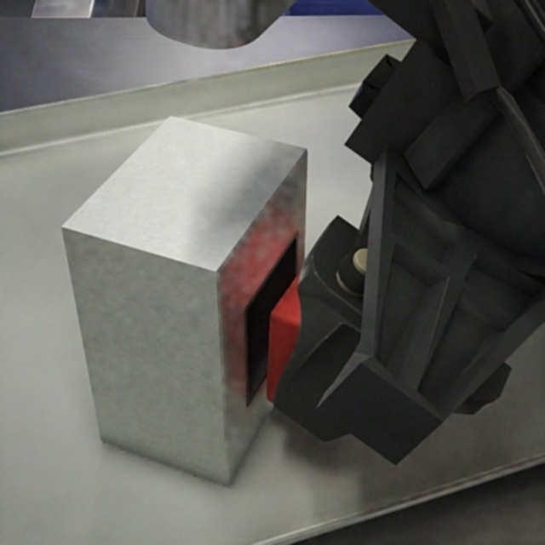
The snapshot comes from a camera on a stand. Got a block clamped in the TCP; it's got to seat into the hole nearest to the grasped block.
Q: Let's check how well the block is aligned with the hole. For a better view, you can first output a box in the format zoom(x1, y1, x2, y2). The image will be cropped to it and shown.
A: zoom(100, 250, 380, 530)
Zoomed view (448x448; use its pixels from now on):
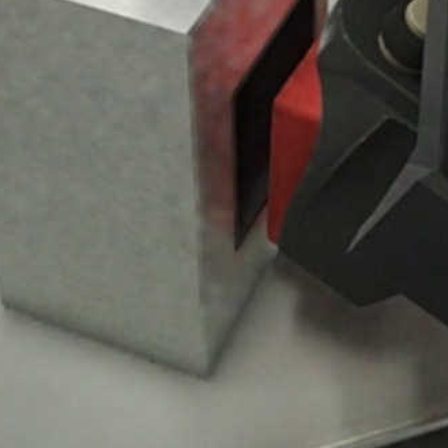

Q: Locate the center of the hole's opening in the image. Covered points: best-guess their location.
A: (276, 110)

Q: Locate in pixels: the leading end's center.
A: (304, 117)

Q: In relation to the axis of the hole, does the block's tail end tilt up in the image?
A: no

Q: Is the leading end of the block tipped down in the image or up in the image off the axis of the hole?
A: up

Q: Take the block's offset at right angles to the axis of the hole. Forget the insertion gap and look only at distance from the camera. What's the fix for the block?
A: Move it toward the camera.

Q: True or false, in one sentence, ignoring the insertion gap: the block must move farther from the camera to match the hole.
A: False, it must not move farther from the camera.

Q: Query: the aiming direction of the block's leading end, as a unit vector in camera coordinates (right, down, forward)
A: [-0.91, -0.29, 0.30]

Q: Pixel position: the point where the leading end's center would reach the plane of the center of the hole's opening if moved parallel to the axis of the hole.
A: (291, 114)

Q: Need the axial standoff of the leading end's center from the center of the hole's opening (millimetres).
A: 2.8 mm

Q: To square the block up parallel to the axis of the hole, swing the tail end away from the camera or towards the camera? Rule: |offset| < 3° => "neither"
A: neither
